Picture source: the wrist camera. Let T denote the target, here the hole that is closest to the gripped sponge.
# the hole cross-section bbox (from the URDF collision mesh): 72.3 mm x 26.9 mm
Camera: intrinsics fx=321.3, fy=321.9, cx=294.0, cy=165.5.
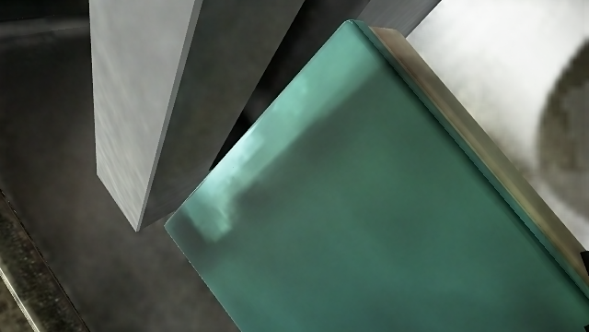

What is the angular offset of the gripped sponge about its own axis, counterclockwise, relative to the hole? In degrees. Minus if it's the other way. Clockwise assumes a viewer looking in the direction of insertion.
-14.5
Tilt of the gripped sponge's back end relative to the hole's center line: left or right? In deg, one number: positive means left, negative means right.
-0.9
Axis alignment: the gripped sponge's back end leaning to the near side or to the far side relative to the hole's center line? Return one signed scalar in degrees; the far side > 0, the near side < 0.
+1.9
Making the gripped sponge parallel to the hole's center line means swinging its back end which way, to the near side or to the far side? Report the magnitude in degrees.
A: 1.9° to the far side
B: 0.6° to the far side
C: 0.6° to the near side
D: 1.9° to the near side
D
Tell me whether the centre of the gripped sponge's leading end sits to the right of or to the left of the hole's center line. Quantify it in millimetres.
left, 9.9 mm
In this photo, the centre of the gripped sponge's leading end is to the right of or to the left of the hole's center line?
left
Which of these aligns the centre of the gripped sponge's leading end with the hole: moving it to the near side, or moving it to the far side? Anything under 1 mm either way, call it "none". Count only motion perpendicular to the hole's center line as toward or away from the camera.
far side
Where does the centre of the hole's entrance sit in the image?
[276, 97]
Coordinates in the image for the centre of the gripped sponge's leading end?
[259, 137]
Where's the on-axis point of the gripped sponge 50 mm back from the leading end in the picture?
[393, 309]
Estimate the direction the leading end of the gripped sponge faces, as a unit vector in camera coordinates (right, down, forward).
[-0.62, -0.78, 0.07]
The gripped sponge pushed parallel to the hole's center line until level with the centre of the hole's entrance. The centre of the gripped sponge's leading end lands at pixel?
[235, 105]
